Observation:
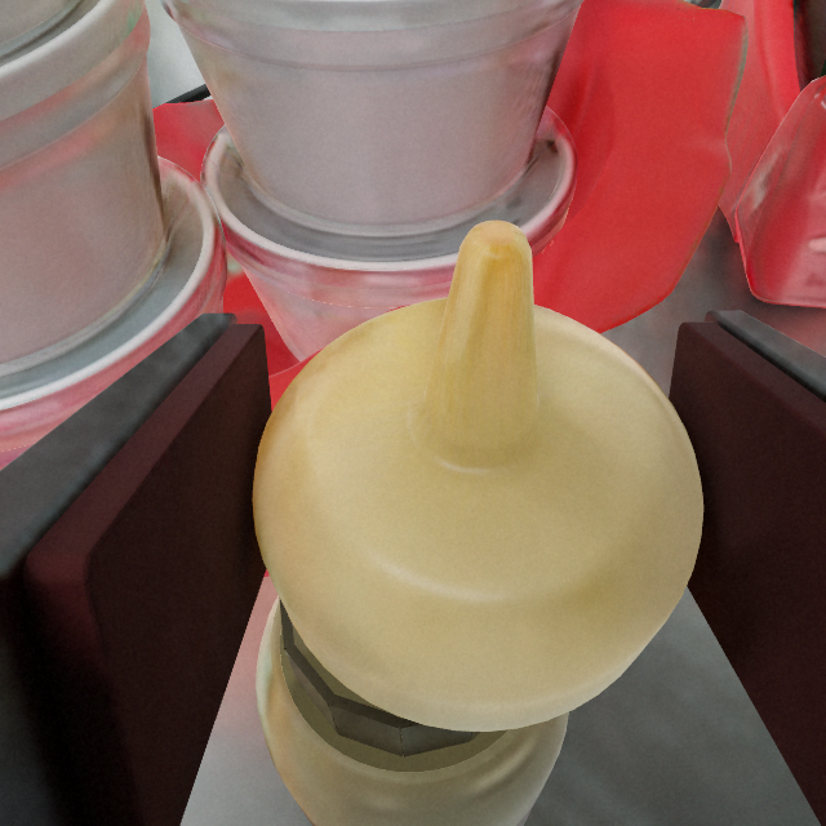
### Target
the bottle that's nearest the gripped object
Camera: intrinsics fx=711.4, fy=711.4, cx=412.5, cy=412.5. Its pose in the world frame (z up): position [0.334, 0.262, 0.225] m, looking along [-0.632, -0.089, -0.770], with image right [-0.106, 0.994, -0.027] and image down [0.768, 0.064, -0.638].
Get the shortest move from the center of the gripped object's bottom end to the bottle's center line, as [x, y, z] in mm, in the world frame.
[-3.3, -7.8, 0.0]

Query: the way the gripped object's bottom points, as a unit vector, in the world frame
[-0.09, -0.01, -1.00]

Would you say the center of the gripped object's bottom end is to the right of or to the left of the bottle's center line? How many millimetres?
Right, 7.4 mm

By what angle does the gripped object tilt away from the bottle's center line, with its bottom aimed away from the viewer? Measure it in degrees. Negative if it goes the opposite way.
5

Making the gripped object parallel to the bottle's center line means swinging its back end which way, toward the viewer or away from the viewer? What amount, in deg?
Away, 5°

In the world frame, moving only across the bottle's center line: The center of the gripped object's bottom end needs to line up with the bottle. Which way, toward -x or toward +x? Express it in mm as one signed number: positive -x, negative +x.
3.3

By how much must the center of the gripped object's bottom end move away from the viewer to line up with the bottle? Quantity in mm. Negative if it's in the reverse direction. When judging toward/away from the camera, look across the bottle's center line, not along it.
4.0

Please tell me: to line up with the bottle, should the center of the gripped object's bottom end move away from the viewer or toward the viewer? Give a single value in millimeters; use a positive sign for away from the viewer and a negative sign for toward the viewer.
4.0

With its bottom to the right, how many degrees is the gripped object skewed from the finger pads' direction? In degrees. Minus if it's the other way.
1
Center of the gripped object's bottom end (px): [468, 524]
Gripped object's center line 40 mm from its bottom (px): [495, 249]
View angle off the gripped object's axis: 25°
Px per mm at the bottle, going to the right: 7.2
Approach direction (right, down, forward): [0.03, 0.64, 0.77]
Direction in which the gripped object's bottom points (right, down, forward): [0.02, 0.56, 0.83]
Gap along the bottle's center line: 24.0 mm
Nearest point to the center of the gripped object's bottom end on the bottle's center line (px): [401, 494]
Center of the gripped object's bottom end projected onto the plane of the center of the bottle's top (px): [463, 616]
